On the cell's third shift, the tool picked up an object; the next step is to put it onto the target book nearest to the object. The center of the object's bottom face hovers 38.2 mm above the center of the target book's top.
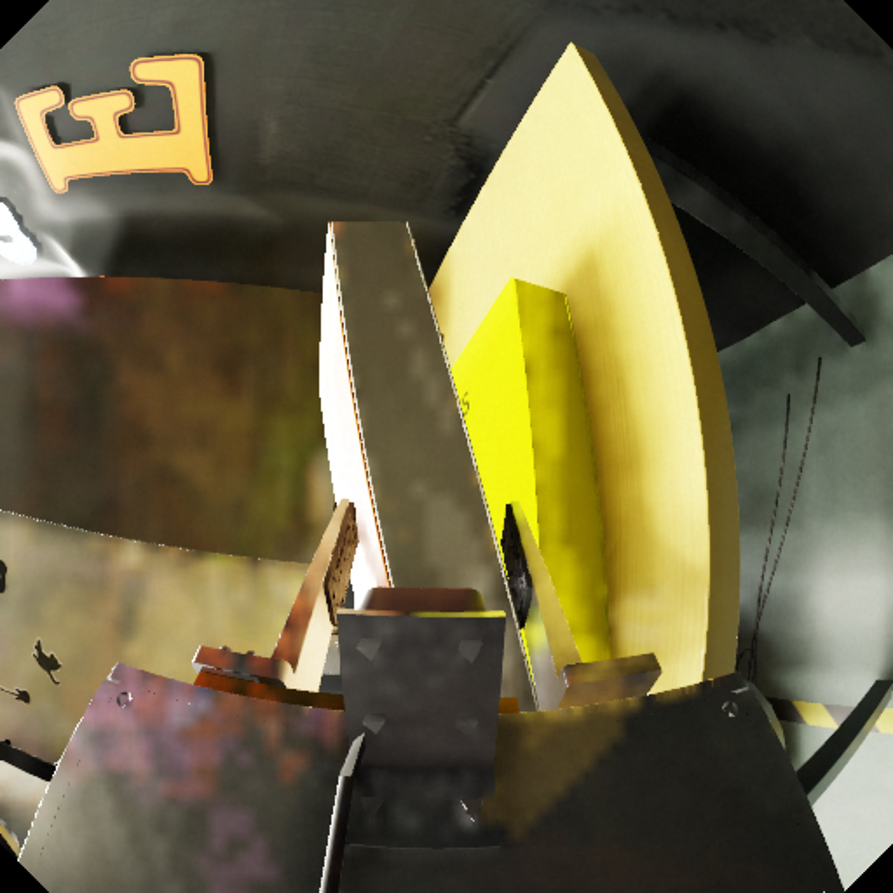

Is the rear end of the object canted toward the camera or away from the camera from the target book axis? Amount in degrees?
2° toward
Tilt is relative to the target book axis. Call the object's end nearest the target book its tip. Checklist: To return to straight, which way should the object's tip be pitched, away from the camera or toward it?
The tip should be pitched 2° toward the camera.
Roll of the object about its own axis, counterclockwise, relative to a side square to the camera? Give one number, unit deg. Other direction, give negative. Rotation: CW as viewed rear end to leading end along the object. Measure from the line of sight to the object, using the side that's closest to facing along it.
+12
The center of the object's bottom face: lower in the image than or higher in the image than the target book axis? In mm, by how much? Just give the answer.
2.7 mm higher
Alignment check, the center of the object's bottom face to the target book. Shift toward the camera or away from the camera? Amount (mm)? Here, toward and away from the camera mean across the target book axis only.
Can't tell exactly from this view: somewhere between 26.0 mm away and 40.0 mm away. I'd look again from closer, or from another side.
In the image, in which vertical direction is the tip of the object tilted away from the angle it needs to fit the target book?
Up
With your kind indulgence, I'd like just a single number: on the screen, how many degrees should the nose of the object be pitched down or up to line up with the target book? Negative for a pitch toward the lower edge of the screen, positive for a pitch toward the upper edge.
-14°
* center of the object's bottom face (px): [420, 496]
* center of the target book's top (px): [465, 504]
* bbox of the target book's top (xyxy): [428, 275, 538, 724]
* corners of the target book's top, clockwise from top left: [511, 275], [538, 724], [428, 669], [430, 400]
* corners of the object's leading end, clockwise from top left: [408, 222], [550, 750], [432, 678], [367, 383]
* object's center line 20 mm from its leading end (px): [385, 502]
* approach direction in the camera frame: [0.95, 0.12, 0.29]
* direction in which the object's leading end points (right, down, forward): [0.93, -0.12, 0.34]
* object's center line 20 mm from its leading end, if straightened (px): [384, 493]
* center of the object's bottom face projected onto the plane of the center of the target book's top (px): [483, 501]
